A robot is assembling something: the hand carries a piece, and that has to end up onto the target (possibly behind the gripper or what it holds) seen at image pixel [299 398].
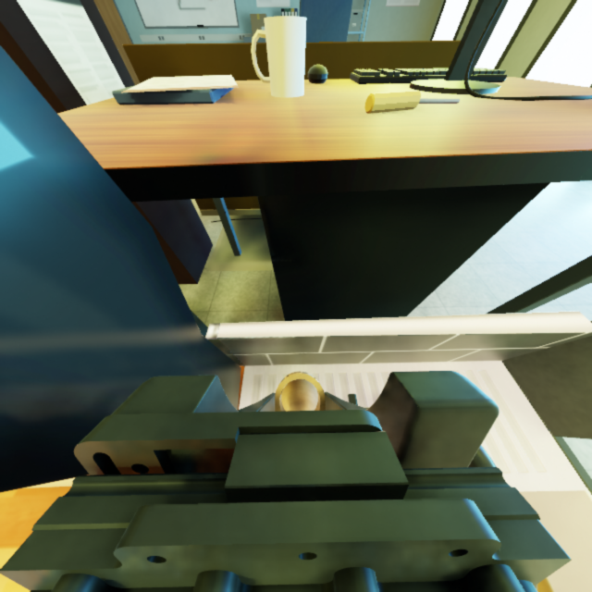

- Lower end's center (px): (299, 396)
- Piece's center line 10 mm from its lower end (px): (299, 399)
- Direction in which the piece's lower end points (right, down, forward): [0.01, 0.32, 0.95]
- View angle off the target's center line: 4.6 deg

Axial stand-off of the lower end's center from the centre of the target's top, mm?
Can't tell exactly when looking along the axis: about 13 to 33 mm. A side view would settle it.
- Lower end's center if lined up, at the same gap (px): (300, 396)
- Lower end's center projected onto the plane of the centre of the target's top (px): (299, 398)
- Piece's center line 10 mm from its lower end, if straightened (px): (299, 395)

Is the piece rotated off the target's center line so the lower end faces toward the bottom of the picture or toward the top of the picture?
Up

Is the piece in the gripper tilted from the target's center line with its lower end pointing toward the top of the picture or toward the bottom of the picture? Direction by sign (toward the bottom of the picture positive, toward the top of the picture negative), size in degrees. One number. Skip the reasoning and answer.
-16.3

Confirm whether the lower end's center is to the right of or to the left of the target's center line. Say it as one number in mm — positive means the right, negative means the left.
0
